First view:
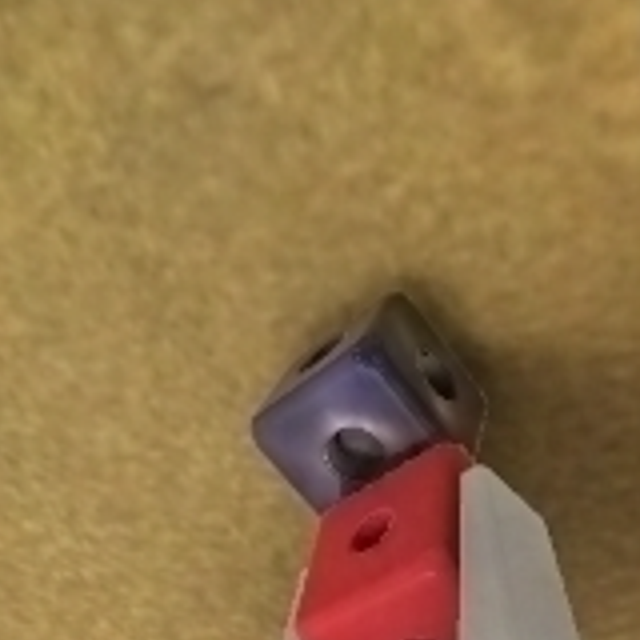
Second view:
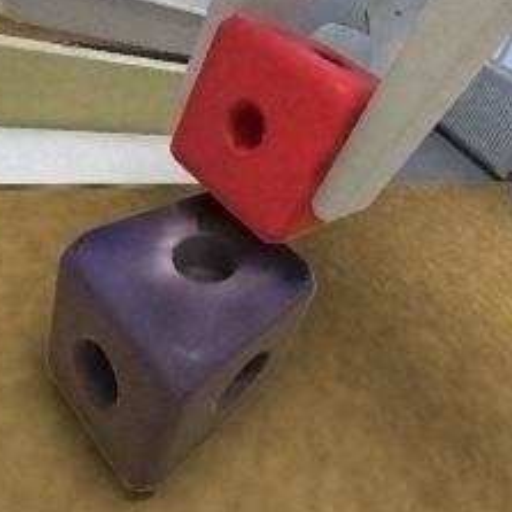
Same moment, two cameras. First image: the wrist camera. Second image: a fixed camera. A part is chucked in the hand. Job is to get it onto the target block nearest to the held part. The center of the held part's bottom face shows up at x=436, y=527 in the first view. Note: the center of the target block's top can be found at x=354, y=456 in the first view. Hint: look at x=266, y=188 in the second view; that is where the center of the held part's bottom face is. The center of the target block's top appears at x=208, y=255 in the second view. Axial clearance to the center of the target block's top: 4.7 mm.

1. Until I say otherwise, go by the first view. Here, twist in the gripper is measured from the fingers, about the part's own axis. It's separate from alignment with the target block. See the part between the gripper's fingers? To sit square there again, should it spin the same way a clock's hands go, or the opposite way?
It should spin the opposite way to a clock's hands, by 2.1°.
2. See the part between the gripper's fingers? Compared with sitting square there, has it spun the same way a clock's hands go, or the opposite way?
It has spun the same way as a clock's hands, by 2.1°.
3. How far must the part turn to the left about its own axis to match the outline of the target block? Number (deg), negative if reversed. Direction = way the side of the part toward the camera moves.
0.6
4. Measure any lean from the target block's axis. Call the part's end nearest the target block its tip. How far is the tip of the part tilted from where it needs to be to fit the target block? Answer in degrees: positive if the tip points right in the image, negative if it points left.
-6.8°
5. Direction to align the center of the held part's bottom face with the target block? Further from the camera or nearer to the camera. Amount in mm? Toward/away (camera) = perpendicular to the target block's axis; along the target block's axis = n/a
Nearer, 5.7 mm
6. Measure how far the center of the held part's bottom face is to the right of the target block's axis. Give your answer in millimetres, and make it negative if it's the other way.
19.7
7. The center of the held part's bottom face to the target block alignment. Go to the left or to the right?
Left
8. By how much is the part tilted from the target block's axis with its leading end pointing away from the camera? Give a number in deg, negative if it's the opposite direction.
-4.9
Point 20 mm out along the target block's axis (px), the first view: x=328, y=512
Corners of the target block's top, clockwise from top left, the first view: x=240, y=434, x=364, y=345, x=471, y=479, x=346, y=551
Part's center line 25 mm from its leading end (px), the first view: x=426, y=621
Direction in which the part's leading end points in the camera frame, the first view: [0.11, -0.66, 0.75]
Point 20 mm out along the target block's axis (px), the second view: x=237, y=168
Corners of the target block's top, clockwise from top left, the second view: x=61, y=234, x=222, y=182, x=324, y=272, x=183, y=381
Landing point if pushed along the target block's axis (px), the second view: x=260, y=204
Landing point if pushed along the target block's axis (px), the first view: x=439, y=514
